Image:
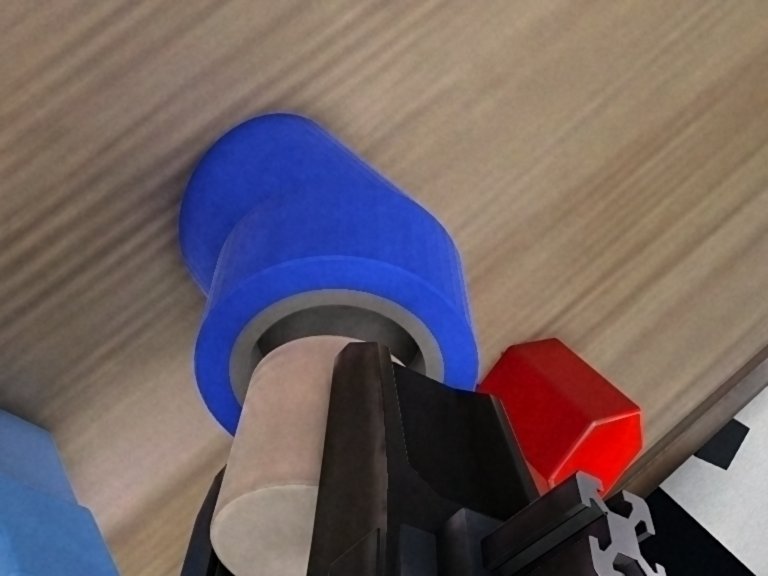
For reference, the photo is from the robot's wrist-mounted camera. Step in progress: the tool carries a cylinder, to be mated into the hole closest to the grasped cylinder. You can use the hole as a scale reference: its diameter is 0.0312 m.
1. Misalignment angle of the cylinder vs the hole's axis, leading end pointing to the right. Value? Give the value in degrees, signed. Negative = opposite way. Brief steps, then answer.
Leading end at (335, 397)
10 mm back along its center line: (328, 443)
If it were straight, that would be at (334, 440)
The difference has a component of 5.6 px to the left
At about 6.38 px/mm, that's 5.6 / 6.38 = 0.9 mm
Its back end leans asin(0.9 / 10) = 5° that way, so its leading end points to the right
Final answer: 5
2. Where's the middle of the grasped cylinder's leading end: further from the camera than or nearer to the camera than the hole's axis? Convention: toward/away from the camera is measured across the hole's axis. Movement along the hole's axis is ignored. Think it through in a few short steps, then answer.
Leading end at (335, 397), hole at (337, 376)
Gap along the axis ≈ 7.4 mm
Pushed straight in, it lands at (337, 368)
Its miss has a component of 8.2 px nearer to the camera
Scale that way ≈ 4.34 px/mm
Offset = 8.2 / 4.34 = 1.9 mm
Final answer: Nearer
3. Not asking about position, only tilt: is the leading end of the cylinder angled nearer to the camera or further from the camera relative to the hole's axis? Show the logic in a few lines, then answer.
Leading end at (335, 397)
10 mm back along its center line: (328, 443)
If it were straight, that would be at (334, 440)
The difference has a component of 3.1 px further from the camera
At about 4.52 px/mm, that's 3.1 / 4.52 = 0.7 mm
Its back end leans asin(0.7 / 10) = 4° that way, so its leading end points nearer to the camera
Final answer: Nearer
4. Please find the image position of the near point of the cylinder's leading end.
(338, 333)
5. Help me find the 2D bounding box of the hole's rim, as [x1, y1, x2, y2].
[247, 304, 425, 439]
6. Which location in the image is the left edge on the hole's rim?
(247, 373)
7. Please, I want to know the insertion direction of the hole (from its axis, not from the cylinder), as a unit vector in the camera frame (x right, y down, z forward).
[-0.02, -0.58, 0.82]
